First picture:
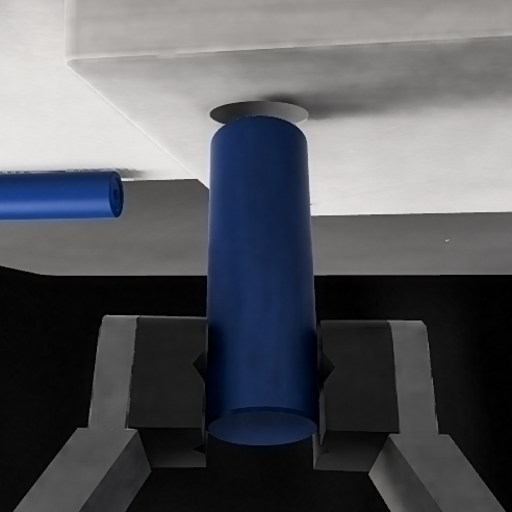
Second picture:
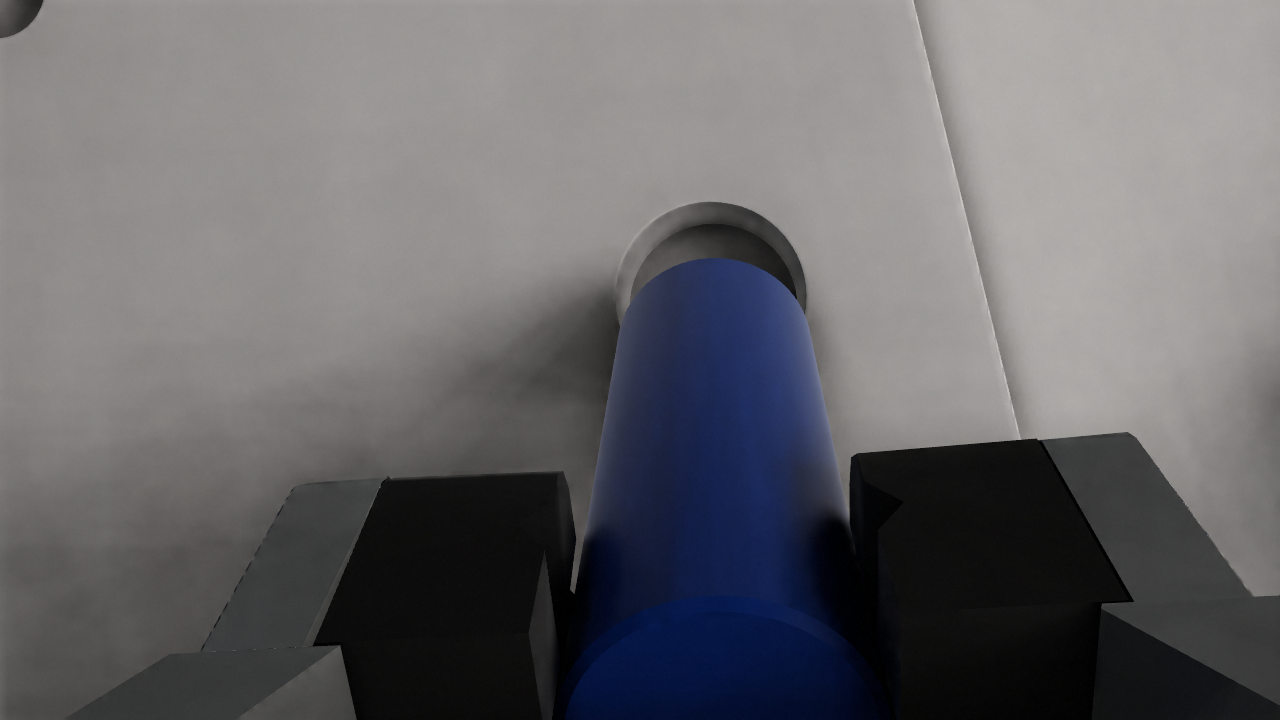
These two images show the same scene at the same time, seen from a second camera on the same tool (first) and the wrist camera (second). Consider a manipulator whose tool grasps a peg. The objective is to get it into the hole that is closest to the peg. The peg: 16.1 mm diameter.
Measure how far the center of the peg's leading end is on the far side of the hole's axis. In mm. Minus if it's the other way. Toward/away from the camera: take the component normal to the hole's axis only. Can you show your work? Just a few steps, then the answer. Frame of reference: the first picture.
Leading end at (258, 145), hole at (259, 115)
Gap along the axis ≈ 6.3 mm
Pushed straight in, it lands at (258, 108)
Its miss has a component of 7.9 px towards the camera
Scale that way ≈ 1.64 px/mm
Offset = 7.9 / 1.64 = 4.8 mm
Final answer: -4.8

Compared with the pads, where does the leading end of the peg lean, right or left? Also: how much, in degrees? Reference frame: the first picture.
Left, 1°

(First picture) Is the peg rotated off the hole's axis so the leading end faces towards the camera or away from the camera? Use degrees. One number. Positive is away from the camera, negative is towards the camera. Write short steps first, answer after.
If it were straight, the peg would be seen about 77° from end-on
It's seen about 52° from end-on
Its back end leans 77 - 52 = 25° towards the camera, so its leading end points away from the camera
Final answer: 25

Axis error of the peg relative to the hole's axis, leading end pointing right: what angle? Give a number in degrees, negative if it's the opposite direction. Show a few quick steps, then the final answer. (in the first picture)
Leading end at (258, 145)
30 mm back along its center line: (260, 306)
If it were straight, that would be at (258, 325)
The difference has a component of 2.4 px right
At about 6.37 px/mm, that's 2.4 / 6.37 = 0.4 mm
Its back end leans asin(0.4 / 30) = 1° that way, so its leading end points left
Final answer: -1
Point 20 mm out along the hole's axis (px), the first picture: (258, 231)
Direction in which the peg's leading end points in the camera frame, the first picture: [-0.01, -0.89, 0.45]
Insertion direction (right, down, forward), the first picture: [0.00, -1.00, 0.04]
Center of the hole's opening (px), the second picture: (710, 296)
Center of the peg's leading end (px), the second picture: (713, 347)
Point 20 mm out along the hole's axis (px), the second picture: (704, 274)
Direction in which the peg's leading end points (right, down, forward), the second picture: [0.05, -0.39, 0.92]
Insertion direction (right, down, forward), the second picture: [0.08, 0.03, 1.00]
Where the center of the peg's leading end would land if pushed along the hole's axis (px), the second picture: (715, 350)

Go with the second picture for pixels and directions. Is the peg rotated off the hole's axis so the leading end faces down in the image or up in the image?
Up

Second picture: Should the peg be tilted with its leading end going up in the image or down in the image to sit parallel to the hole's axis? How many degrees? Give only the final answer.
Down, 25°
